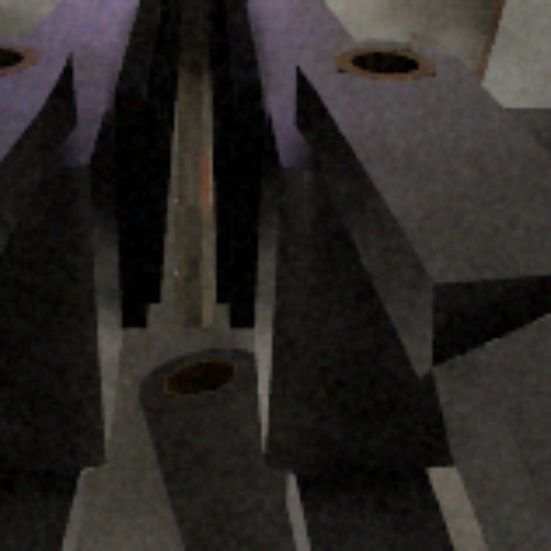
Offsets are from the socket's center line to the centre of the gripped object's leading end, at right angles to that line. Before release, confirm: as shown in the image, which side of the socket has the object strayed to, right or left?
Right
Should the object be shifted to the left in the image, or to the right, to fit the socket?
It should be shifted to the left.
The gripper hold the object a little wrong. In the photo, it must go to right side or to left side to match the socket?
Left side
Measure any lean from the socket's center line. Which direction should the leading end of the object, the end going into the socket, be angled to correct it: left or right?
right
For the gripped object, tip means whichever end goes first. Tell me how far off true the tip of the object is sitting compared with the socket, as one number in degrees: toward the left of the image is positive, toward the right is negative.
12.8°
